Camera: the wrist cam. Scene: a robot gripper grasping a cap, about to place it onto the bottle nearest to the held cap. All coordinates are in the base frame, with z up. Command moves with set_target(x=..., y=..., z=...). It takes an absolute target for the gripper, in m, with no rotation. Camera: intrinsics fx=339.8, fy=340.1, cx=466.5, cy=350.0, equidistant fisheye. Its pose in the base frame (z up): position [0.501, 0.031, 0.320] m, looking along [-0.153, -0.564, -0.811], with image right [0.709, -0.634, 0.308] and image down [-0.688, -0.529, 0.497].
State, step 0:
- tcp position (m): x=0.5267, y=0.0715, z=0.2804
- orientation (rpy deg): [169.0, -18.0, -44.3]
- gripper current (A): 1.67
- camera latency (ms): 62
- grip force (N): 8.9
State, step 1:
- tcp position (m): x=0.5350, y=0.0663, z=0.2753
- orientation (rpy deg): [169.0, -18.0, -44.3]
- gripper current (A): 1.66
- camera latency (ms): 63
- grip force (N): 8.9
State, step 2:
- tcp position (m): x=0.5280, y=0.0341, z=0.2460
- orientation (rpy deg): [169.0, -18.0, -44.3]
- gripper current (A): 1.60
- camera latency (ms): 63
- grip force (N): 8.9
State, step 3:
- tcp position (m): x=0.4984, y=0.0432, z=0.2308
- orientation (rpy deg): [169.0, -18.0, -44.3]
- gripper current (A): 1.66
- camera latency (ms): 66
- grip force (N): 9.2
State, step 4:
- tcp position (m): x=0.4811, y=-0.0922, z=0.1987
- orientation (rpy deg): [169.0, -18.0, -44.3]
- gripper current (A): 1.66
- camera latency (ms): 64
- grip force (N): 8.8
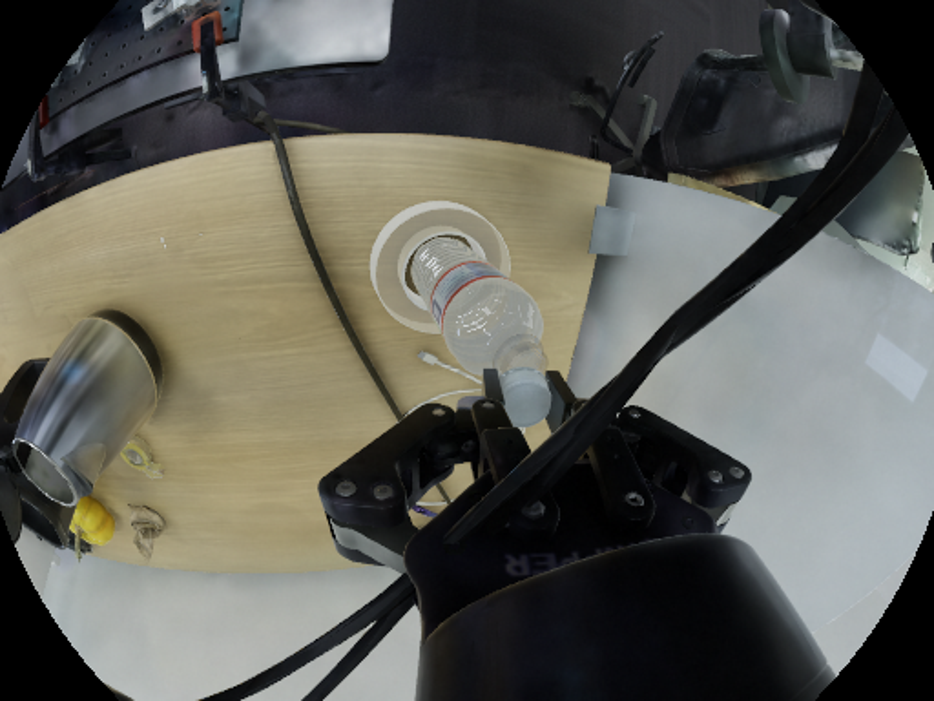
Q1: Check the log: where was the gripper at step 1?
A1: x=0.5350, y=0.0663, z=0.2753
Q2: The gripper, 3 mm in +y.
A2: set_target(x=0.4811, y=-0.0892, z=0.1987)
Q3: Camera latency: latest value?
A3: 64 ms
